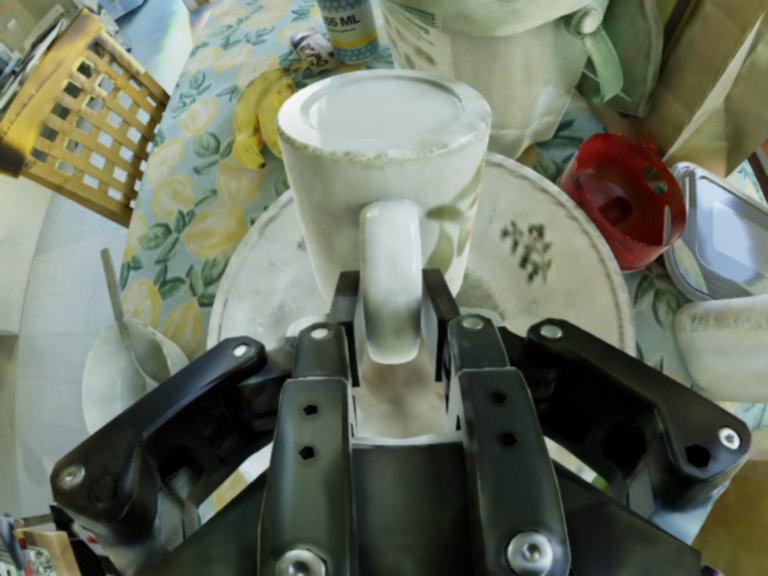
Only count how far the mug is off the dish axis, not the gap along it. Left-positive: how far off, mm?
12 mm

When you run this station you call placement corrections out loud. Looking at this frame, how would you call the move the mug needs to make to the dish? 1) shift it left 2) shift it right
2

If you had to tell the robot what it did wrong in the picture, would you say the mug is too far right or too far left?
I'd say it's too far left.

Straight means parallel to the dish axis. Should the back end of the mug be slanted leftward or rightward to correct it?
It should be slanted leftward.

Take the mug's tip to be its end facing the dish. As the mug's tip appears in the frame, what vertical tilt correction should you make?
Tip tilted up

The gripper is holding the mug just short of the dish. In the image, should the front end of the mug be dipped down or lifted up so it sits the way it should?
up

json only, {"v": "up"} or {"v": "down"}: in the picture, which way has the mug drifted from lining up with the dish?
{"v": "up"}
